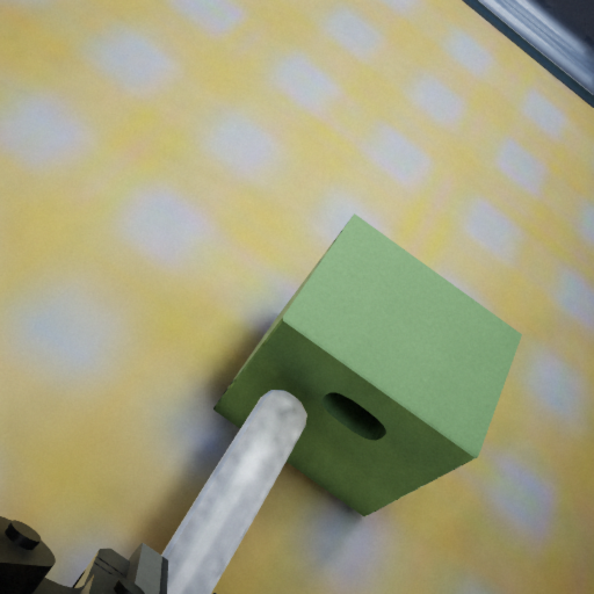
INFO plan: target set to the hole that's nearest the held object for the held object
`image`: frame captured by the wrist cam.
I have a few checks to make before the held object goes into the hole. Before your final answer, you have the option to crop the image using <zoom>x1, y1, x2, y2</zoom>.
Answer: <zoom>130, 280, 400, 550</zoom>
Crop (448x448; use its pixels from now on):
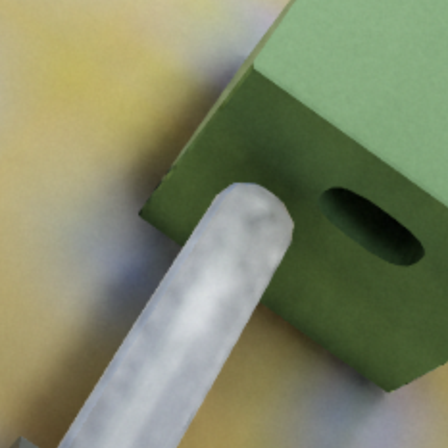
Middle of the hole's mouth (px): (370, 227)
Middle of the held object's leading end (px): (269, 194)
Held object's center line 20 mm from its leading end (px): (208, 290)
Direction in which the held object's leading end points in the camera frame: [0.47, -0.65, 0.61]
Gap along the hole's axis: 3.3 mm
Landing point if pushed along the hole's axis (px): (278, 179)
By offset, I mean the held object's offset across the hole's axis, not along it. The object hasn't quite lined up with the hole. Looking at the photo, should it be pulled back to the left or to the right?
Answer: It should be pulled back to the right.
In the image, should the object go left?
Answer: No
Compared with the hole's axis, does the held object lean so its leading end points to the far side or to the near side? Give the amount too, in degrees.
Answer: Near side, 1 deg
